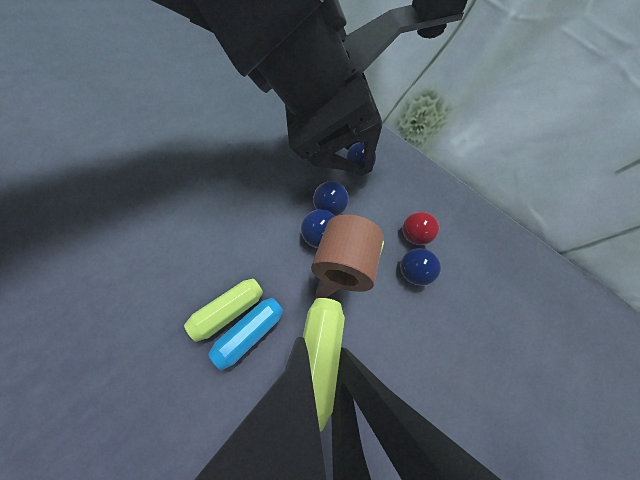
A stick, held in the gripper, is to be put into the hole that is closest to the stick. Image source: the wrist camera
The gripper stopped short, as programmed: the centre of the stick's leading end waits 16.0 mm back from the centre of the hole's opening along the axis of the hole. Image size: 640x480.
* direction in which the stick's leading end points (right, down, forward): [0.19, -0.84, 0.50]
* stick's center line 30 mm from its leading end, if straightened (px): (309, 364)
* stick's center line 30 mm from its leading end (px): (317, 366)
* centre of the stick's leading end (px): (328, 301)
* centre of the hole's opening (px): (341, 278)
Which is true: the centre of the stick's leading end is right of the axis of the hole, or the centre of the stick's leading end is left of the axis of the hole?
left
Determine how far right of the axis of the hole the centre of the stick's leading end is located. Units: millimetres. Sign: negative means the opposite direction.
-3.3
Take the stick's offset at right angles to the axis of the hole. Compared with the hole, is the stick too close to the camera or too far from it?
Too close
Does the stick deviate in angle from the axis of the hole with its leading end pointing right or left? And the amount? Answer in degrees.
left, 7°
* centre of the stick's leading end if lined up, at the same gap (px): (333, 304)
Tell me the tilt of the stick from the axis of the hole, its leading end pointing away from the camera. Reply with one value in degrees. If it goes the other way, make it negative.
0
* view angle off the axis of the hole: 69°
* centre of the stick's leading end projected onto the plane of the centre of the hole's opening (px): (336, 274)
